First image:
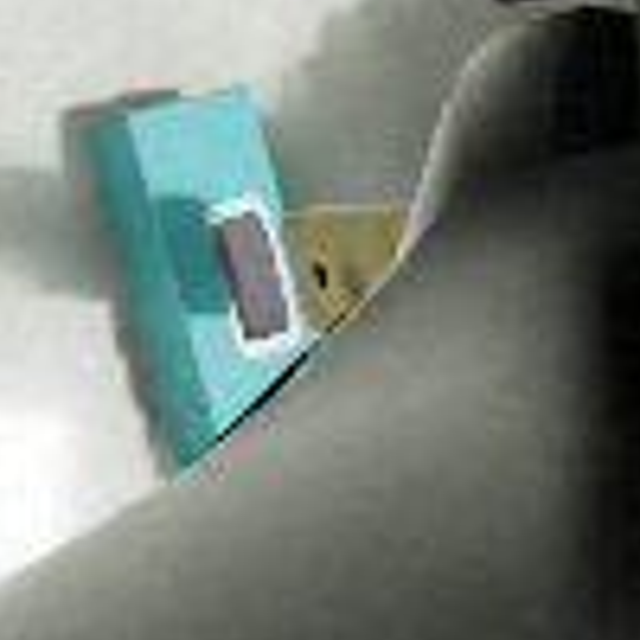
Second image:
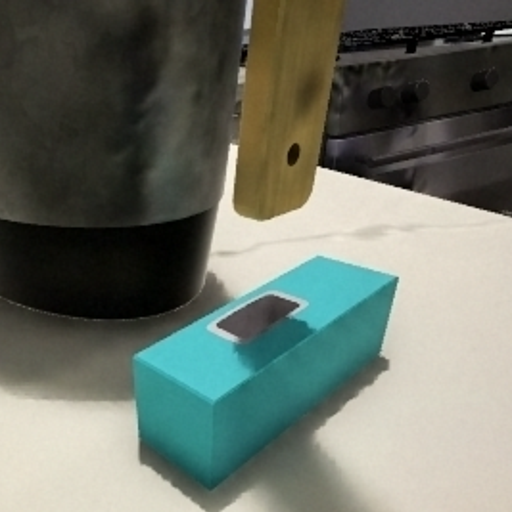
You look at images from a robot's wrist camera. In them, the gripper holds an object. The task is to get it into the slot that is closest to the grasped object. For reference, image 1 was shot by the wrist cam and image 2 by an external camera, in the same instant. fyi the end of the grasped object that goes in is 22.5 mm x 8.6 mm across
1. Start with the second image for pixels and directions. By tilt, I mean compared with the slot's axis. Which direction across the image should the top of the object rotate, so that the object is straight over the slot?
Left

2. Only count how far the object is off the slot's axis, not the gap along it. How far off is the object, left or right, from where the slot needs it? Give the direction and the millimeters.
0.9 mm right

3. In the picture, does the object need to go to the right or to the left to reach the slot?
It needs to go to the left.

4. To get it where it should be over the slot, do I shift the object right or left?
left
